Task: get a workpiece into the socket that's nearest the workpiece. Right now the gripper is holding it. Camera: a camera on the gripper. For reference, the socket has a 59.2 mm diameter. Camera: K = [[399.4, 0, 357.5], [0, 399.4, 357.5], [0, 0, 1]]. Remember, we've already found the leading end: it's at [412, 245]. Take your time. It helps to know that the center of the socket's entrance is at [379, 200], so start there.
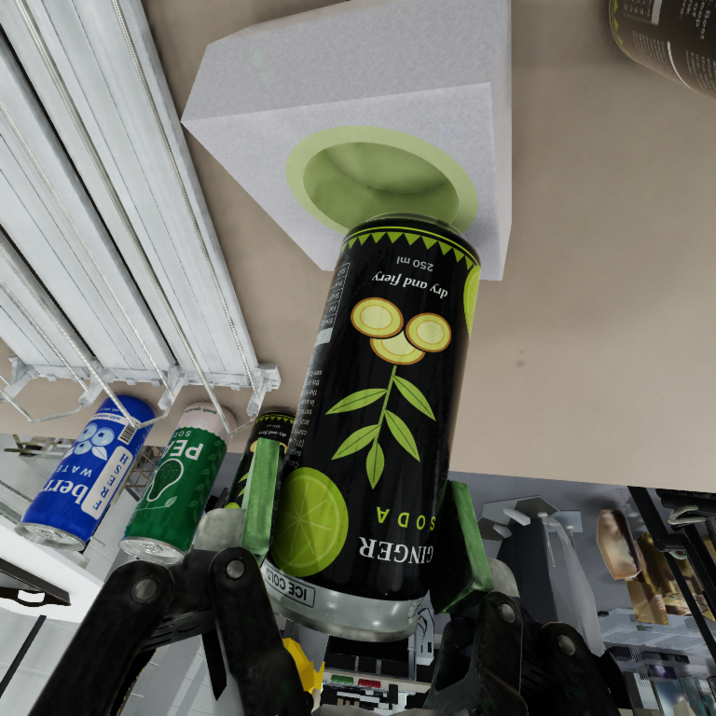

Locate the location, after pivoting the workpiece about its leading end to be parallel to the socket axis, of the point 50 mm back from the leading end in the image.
[387, 361]
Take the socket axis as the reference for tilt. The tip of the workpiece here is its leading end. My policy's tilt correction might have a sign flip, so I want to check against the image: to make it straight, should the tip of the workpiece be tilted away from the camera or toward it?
The tip should be tilted toward the camera.
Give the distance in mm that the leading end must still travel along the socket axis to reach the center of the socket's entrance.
6.6 mm
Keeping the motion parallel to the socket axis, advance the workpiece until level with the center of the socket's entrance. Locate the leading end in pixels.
[415, 231]
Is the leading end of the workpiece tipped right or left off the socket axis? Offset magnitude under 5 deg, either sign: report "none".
none
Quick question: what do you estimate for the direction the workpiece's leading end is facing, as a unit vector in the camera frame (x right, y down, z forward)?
[0.22, -0.94, 0.25]
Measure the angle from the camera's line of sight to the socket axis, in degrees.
57.9 deg
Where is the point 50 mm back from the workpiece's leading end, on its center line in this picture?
[388, 359]
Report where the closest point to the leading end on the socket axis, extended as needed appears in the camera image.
[375, 215]
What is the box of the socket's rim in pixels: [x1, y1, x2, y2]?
[303, 142, 458, 240]
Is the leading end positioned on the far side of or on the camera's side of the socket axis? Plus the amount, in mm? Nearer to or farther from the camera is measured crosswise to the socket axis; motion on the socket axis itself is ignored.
Far side, 16.7 mm
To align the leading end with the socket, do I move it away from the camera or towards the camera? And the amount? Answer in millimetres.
Towards, 16.7 mm
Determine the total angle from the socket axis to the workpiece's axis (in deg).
3.9 deg
